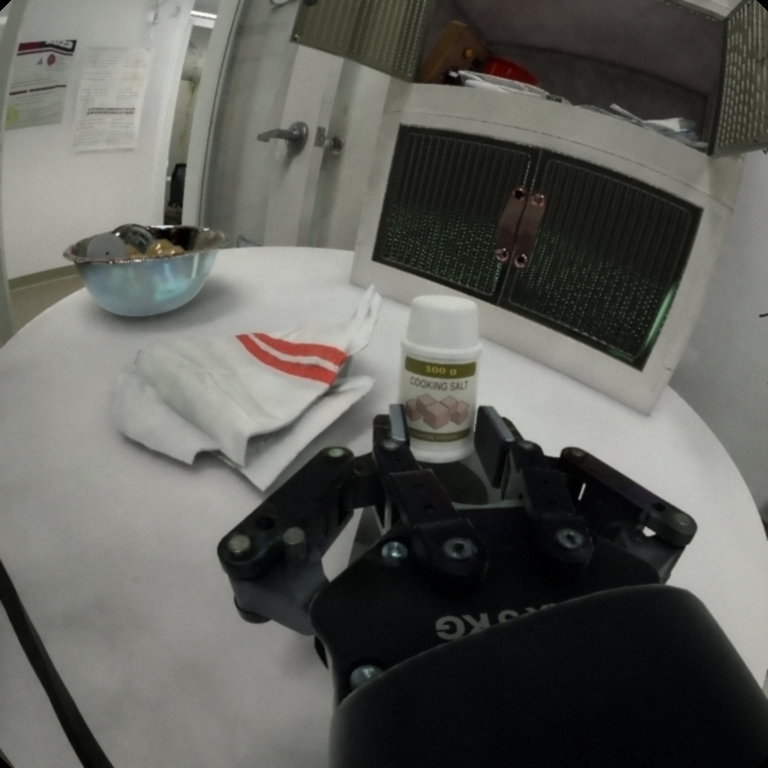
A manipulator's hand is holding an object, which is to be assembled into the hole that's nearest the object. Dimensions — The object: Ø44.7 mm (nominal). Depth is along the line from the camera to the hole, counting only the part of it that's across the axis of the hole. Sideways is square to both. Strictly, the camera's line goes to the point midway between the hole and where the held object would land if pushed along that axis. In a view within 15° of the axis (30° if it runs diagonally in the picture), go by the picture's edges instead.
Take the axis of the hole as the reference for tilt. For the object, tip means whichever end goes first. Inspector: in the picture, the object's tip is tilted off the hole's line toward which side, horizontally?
Right
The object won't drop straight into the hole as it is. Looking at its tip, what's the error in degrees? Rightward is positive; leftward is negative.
+11.8°
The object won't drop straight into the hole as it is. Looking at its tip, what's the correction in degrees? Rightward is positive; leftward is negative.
-11.8°
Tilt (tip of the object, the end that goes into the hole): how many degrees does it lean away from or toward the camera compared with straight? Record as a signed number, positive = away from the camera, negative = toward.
-6.4°
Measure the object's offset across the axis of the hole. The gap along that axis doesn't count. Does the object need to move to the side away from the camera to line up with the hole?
No
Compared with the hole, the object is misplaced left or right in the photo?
Left
